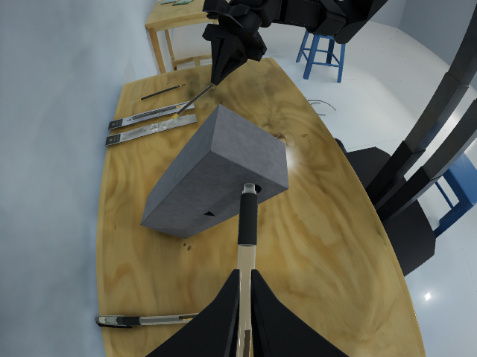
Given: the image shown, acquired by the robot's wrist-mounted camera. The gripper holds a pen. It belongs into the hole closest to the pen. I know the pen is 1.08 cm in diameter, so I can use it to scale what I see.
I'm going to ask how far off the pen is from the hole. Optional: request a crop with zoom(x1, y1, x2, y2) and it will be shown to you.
zoom(190, 140, 300, 250)
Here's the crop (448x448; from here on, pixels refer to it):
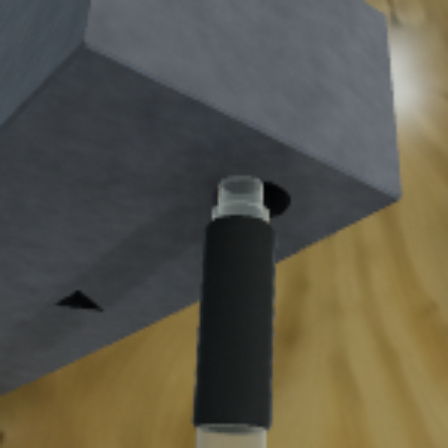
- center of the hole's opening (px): x=251, y=200
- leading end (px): x=241, y=184
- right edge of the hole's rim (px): x=291, y=202
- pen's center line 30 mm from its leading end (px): x=233, y=380
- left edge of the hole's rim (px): x=211, y=199
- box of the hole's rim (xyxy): [211, 179, 290, 220]
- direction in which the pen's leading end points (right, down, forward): [0.05, -0.90, 0.44]
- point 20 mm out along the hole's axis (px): x=247, y=316
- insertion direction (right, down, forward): [0.06, -0.84, 0.54]
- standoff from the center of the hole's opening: 0.0016 m
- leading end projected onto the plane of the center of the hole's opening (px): x=241, y=175
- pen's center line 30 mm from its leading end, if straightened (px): x=233, y=373
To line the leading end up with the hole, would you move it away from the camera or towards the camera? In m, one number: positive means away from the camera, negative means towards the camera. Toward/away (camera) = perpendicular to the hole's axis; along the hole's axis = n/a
0.0074
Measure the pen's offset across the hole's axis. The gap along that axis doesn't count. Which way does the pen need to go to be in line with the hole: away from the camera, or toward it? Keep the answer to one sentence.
It needs to go away from the camera.
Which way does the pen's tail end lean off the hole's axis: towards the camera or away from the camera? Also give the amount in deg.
away, 6.8 degrees
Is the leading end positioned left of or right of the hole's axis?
left
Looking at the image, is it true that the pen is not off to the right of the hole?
Yes
